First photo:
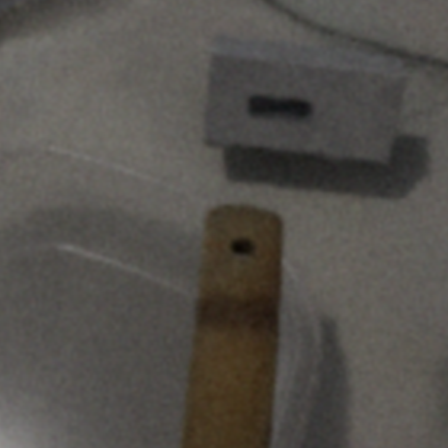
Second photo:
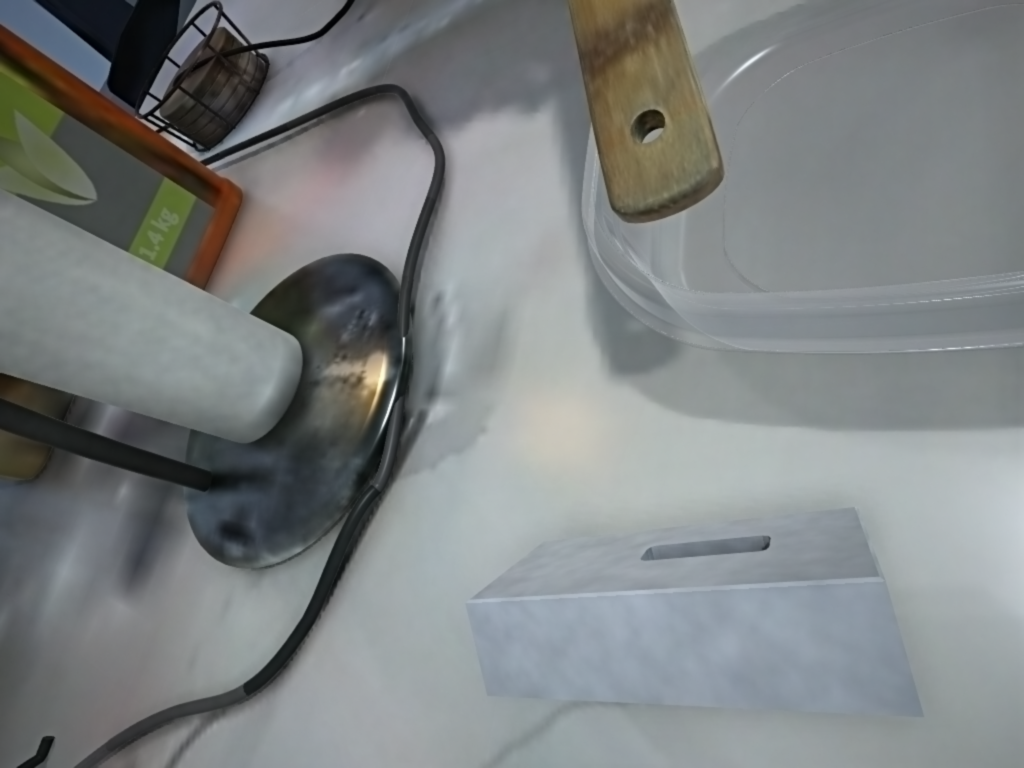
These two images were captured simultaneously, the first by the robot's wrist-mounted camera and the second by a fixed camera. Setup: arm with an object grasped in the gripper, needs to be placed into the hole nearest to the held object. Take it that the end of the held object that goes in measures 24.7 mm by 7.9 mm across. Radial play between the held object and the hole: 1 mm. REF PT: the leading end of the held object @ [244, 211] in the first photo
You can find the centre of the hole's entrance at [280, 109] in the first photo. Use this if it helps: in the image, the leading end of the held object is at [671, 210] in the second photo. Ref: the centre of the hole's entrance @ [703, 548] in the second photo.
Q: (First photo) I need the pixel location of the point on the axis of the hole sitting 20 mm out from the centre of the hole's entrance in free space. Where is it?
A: [280, 132]
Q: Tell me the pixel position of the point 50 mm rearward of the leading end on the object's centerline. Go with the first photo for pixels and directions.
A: [234, 338]
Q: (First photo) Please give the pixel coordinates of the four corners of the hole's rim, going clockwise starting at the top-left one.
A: [249, 95], [314, 102], [310, 124], [247, 116]
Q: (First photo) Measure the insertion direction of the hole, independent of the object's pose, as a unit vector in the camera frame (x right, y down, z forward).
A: [0.10, -0.46, 0.88]
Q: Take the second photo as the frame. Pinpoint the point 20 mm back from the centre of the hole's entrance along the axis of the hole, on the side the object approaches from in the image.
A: [679, 458]
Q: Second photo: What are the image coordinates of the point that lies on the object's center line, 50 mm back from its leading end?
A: [626, 28]
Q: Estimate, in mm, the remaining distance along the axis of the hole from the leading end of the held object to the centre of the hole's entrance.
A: 73 mm
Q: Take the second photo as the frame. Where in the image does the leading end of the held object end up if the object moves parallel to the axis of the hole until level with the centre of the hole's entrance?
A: [760, 538]
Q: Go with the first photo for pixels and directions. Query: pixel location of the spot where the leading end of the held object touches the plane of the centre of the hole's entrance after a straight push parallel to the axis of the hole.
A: [252, 112]
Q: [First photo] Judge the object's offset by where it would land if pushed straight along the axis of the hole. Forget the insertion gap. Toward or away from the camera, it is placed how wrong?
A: Too far away from the camera
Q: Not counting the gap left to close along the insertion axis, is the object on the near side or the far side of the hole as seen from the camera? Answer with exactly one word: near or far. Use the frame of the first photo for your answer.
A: far
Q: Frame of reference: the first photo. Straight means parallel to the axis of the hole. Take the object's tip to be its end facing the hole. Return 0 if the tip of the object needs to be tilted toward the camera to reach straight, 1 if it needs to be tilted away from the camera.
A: 1
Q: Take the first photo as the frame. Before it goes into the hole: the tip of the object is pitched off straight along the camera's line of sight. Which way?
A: Toward the lens
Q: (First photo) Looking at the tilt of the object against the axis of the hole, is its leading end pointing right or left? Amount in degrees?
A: 0 degrees
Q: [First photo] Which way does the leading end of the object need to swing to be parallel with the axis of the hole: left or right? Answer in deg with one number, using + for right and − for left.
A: 0
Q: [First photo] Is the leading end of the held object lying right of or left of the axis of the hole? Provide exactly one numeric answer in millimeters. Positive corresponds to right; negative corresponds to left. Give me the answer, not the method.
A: -12
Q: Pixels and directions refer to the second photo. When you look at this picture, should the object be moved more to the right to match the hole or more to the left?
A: left
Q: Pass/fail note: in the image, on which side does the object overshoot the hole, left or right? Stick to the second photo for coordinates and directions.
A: Right
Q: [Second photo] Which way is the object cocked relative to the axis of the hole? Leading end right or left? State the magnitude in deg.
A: left, 2 degrees
